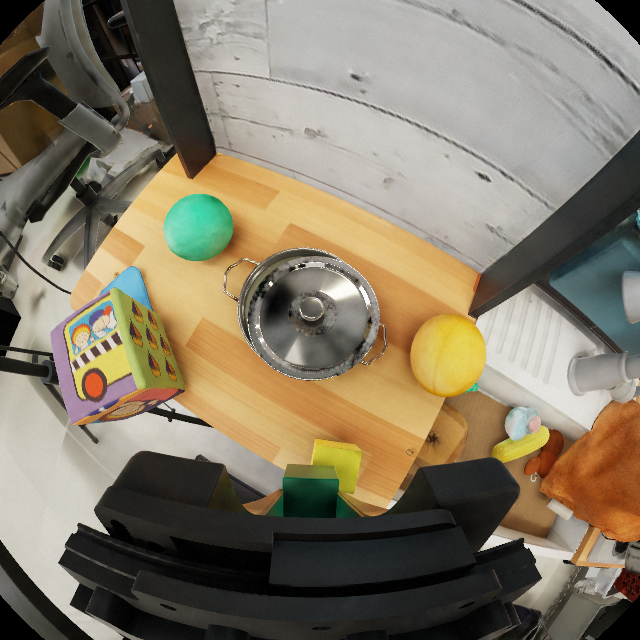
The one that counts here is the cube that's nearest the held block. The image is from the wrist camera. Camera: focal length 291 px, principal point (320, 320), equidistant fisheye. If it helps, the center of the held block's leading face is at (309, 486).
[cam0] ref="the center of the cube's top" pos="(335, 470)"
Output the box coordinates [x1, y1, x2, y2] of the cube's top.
[307, 444, 362, 494]

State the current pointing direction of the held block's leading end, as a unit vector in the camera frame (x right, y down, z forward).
[-0.03, 0.23, 0.97]

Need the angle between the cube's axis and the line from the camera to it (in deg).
16

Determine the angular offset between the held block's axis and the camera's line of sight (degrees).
19

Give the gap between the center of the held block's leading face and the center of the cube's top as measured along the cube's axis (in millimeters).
4

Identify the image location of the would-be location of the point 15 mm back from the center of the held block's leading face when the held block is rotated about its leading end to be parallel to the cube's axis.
(309, 494)

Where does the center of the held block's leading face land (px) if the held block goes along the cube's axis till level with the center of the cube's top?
(310, 484)

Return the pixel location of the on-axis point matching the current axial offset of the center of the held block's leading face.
(335, 472)

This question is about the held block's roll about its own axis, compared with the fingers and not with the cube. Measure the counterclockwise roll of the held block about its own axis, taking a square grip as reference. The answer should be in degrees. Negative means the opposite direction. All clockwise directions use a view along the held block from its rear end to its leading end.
-1

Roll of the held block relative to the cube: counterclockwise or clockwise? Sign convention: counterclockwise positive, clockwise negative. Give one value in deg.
7

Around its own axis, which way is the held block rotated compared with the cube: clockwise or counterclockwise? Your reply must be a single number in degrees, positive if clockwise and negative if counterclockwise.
-7

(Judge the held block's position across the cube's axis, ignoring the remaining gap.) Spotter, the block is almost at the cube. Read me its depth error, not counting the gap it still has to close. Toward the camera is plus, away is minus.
-8 mm

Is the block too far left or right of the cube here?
left
